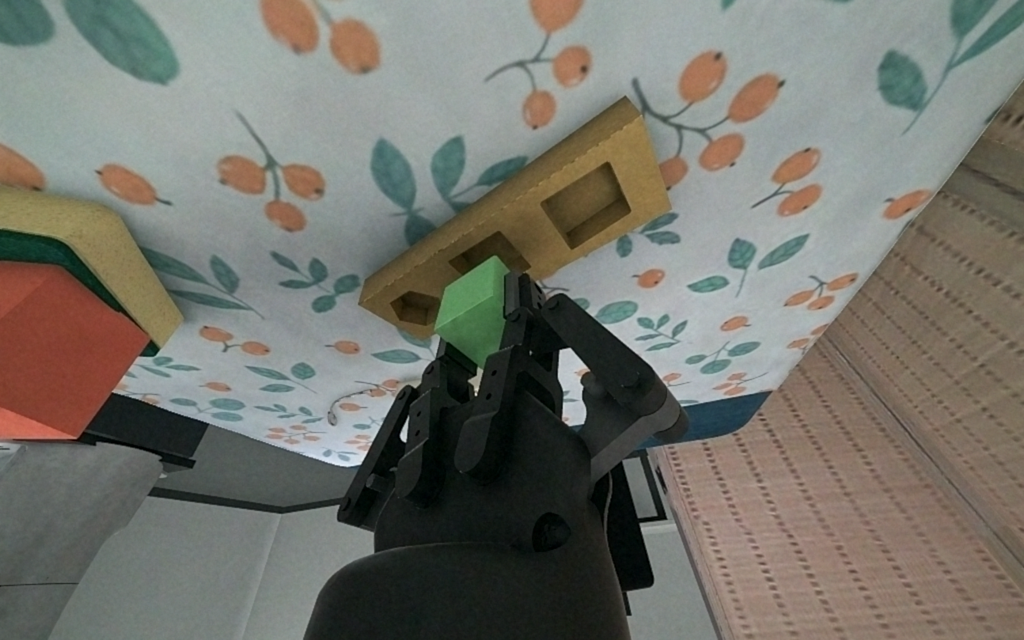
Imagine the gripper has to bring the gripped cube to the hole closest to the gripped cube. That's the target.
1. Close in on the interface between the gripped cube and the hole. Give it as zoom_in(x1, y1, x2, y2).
zoom_in(380, 190, 580, 390)
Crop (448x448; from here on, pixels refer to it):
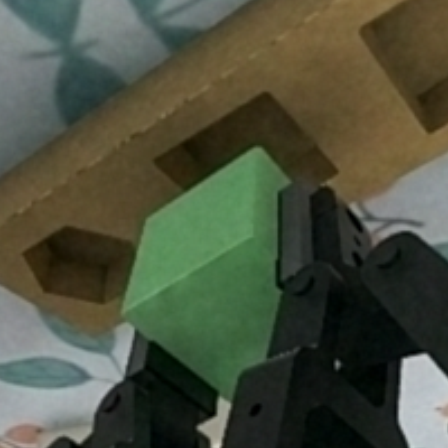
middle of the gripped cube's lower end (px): (246, 231)
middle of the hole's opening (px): (250, 171)
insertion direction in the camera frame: [-0.08, -0.78, 0.62]
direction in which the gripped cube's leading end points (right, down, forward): [-0.01, -0.64, 0.77]
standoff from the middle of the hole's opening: 21 mm
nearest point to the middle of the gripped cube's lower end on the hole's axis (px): (253, 225)
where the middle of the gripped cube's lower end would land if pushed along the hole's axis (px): (243, 177)
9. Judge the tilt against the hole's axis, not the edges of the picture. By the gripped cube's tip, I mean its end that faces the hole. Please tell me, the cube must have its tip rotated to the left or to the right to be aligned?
To the left.
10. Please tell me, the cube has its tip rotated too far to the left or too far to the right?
Too far to the right.
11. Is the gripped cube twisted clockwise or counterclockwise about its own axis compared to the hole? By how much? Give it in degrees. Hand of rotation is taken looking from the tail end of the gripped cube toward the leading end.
counterclockwise, 1.6 deg
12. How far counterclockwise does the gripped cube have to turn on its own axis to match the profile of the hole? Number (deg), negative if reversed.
-1.6
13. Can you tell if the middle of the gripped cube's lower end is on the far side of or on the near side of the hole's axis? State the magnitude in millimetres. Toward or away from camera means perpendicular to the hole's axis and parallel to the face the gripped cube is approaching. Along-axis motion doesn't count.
far side, 2 mm
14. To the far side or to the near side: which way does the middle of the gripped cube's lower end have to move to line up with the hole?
near side
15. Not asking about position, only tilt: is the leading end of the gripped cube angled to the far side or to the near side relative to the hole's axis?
far side
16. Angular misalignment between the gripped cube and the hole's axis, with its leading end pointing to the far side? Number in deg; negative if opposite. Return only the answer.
11.7
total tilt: 12.4 deg
